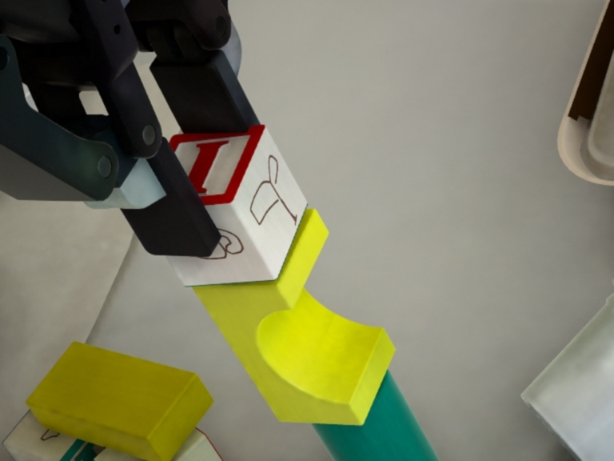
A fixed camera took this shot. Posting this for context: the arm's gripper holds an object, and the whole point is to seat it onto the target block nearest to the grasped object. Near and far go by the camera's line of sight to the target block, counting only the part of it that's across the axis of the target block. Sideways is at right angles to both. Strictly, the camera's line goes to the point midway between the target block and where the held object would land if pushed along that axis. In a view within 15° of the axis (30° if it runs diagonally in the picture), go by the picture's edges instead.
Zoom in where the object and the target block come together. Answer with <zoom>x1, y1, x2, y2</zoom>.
<zoom>130, 130, 350, 350</zoom>
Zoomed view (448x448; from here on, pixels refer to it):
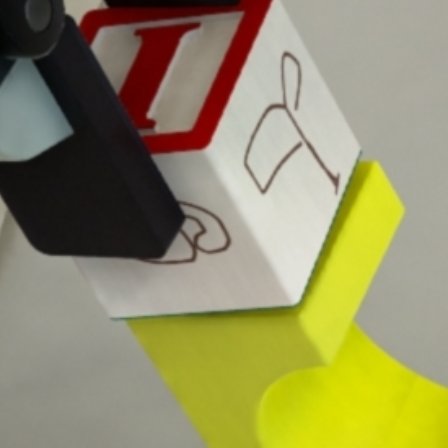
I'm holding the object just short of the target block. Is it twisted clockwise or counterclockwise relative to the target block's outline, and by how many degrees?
Counterclockwise, 5 degrees.
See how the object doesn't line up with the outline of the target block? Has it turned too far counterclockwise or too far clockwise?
counterclockwise
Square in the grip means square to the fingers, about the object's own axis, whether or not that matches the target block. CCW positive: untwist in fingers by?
-7°
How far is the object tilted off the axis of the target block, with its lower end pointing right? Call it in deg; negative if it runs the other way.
0
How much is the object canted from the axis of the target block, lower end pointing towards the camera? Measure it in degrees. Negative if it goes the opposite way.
0
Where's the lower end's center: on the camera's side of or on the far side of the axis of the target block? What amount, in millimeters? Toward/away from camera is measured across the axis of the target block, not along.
Camera's side, 1.2 mm
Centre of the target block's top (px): (249, 237)
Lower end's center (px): (236, 234)
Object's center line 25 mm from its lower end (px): (159, 102)
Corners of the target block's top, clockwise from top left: (201, 161), (380, 158), (299, 317), (118, 316)
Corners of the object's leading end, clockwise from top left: (177, 164), (364, 147), (299, 307), (107, 321)
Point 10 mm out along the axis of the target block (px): (219, 186)
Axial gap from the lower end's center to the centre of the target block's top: 2.5 mm
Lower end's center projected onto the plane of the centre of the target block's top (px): (244, 246)
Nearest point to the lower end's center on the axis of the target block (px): (241, 224)
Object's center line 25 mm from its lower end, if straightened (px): (158, 103)
